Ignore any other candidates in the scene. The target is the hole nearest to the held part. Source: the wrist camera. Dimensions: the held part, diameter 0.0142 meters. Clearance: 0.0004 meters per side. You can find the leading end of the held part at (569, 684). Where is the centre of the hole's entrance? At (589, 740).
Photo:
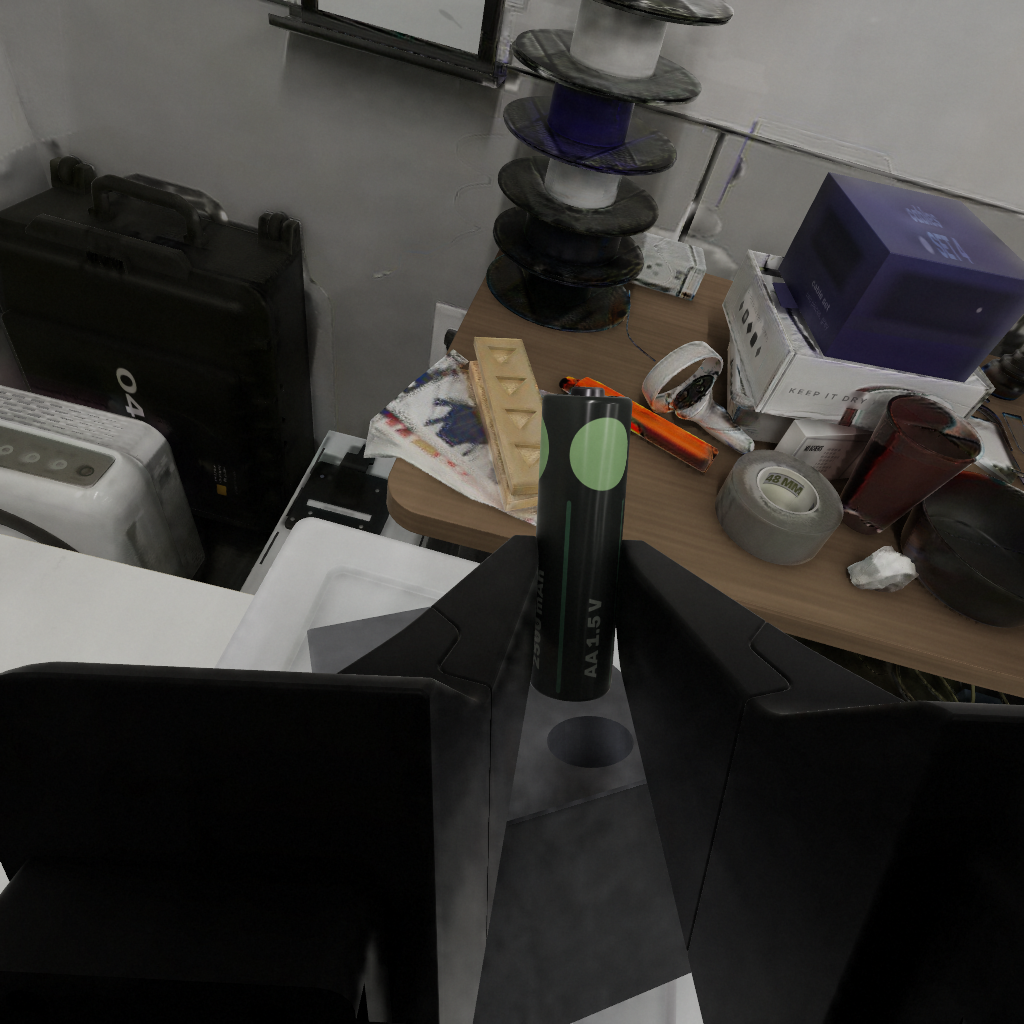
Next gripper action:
Tilt the held part's tail end 5.0 deg left and 3.8 deg towards the camera, pivoting on its leading end. Shift the held part 3 mm right and 2 mm towards the camera. Then guide it straight in.

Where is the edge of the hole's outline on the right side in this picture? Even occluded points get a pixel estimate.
(633, 740)

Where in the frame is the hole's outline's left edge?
(546, 740)

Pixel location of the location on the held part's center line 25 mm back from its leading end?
(578, 545)

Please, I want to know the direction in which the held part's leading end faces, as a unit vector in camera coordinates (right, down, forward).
[-0.04, 0.98, 0.20]

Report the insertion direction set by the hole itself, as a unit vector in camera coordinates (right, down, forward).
[0.05, 0.96, 0.26]

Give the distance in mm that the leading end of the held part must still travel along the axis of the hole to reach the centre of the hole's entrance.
10 mm

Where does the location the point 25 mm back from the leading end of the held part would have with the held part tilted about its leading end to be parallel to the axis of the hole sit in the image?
(564, 547)

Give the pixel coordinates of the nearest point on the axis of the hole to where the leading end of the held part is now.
(588, 690)

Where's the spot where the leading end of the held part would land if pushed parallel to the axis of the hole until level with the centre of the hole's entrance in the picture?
(571, 734)
